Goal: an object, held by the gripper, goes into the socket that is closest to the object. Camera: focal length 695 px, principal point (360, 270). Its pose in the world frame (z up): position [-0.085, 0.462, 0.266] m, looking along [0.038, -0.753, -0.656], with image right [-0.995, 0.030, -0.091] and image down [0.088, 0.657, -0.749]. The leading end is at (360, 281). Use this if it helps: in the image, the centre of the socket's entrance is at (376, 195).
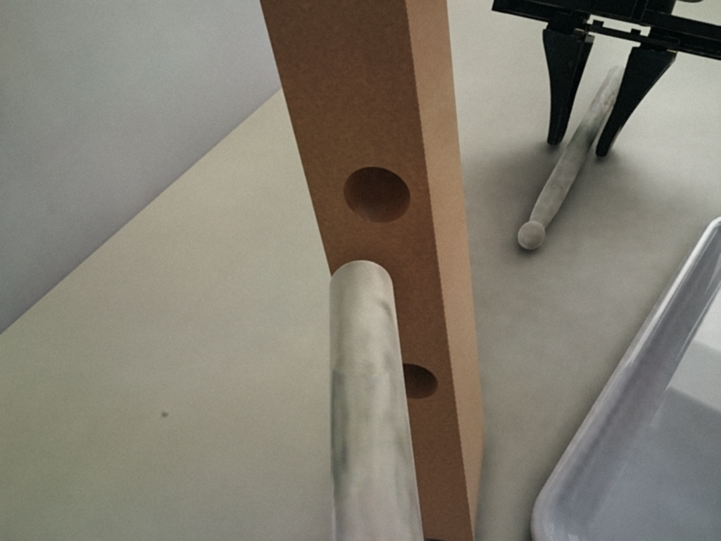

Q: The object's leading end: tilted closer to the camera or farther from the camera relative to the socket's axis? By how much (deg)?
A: 9 deg farther
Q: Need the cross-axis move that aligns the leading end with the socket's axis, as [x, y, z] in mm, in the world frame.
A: [-0.3, 0.1, 9.1]
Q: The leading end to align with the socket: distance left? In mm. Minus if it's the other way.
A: +2.7
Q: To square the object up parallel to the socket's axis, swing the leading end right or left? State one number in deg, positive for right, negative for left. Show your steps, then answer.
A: Leading end at (360, 281)
50 mm back along its center line: (370, 457)
If it were straight, that would be at (300, 467)
The difference has a component of 62.5 px right
At about 5.67 px/mm, that's 62.5 / 5.67 = 11.0 mm
Its rear end leans asin(11.0 / 50) = 13° that way, so its leading end points left
Answer: +13
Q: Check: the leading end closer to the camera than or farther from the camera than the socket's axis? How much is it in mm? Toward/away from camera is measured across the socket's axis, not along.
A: 8.7 mm farther
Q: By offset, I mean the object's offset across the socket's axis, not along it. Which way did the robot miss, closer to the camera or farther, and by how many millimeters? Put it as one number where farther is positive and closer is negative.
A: +8.7 mm
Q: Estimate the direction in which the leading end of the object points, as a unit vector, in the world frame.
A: [0.01, -1.00, -0.07]
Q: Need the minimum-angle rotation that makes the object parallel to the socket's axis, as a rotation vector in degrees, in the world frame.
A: [-4, 1, -15]
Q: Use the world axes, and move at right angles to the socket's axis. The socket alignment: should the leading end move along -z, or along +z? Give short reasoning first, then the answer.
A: Move right ≈ -2.7 mm, along [-0.92, 0.23, -0.32]
Move farther from the camera ≈ -8.7 mm, along [0.31, -0.08, -0.95]
z: -2.7 × -0.32 + -8.7 × -0.95 = 9.1 mm
Answer: +z
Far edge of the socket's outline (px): (368, 220)
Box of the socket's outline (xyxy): [343, 166, 410, 222]
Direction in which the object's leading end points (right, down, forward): [-0.04, -0.60, 0.80]
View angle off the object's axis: 38 deg
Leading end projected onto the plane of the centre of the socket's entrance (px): (378, 225)
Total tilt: 16 deg
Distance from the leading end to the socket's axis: 9.1 mm
